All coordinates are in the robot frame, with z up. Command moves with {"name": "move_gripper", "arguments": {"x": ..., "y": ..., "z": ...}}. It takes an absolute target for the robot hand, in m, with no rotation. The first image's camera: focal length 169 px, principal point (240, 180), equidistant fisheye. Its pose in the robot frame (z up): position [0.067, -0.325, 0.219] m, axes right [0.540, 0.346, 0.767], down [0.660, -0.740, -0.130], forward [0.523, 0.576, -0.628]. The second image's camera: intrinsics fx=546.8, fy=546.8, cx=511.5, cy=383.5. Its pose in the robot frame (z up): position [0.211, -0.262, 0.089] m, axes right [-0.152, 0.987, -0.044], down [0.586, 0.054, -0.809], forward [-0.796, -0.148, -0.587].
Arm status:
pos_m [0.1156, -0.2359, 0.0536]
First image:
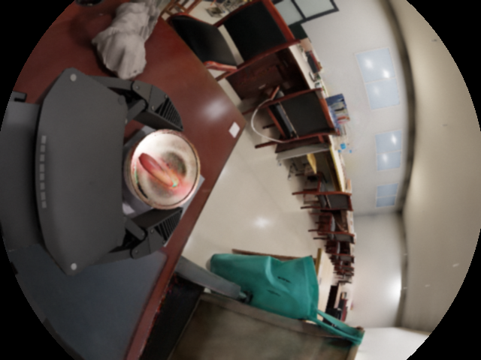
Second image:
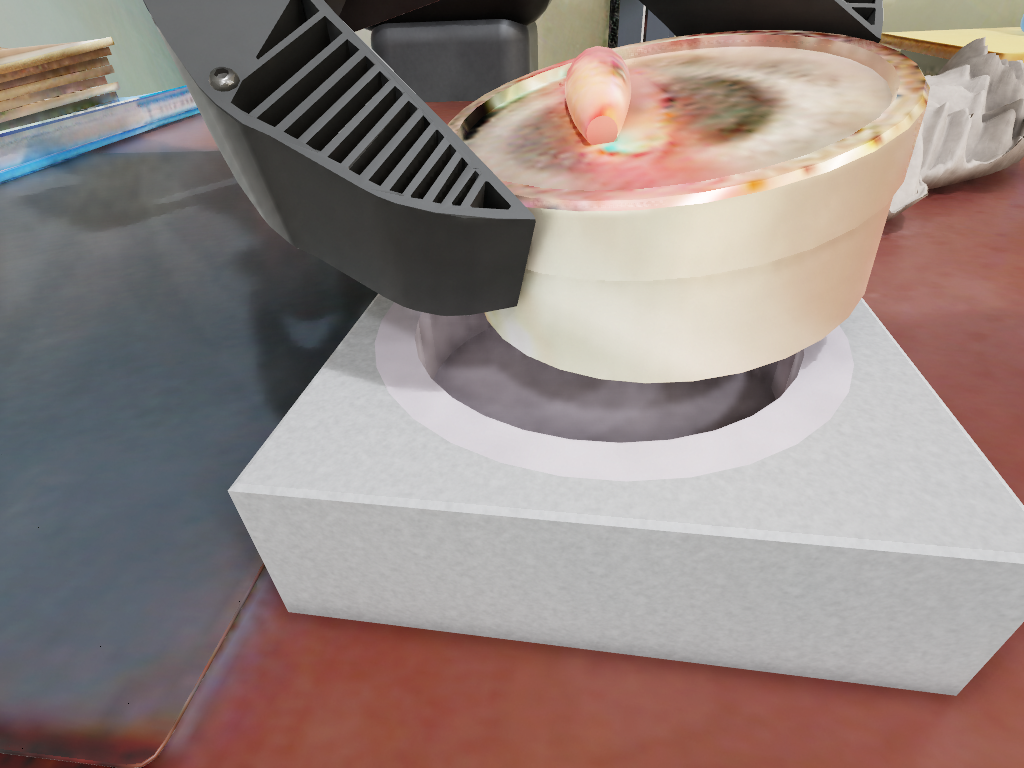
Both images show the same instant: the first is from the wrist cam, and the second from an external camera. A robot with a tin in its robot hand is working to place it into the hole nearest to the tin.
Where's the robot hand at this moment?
[0.1156, -0.2359, 0.0536]
